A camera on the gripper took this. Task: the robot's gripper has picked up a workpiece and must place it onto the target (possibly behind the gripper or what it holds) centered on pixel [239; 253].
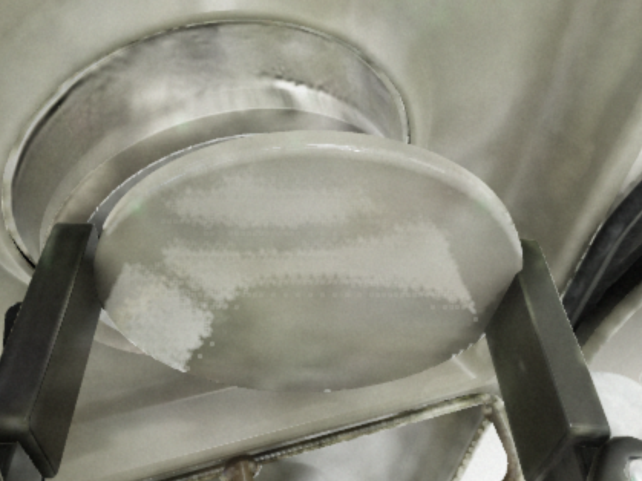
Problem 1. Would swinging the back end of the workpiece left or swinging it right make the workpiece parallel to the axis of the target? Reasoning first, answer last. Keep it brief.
Leading end at x=308, y=277
10 mm back along its center line: x=309, y=324
If it were straight, that would be at x=323, y=321
The difference has a component of 14.2 px left
At about 5.38 px/mm, that's 14.2 / 5.38 = 2.6 mm
Its back end leans asin(2.6 / 10) = 15° that way, so its leading end points right
Final answer: Right

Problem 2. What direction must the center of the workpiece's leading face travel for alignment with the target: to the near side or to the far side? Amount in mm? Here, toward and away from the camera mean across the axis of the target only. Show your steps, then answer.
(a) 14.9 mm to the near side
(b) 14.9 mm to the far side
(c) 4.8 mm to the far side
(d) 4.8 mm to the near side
Leading end at x=308, y=277, target at x=239, y=253
Gap along the axis ≈ 14.7 mm
Pushed straight on, it lands at x=289, y=222
Its miss has a component of 13.9 px to the near side
Scale that way ≈ 2.88 px/mm
Offset = 13.9 / 2.88 = 4.8 mm
Final answer: c
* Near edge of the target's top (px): x=201, y=144
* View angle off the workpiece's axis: 57°
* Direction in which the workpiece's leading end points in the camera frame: [-0.02, -0.65, 0.76]
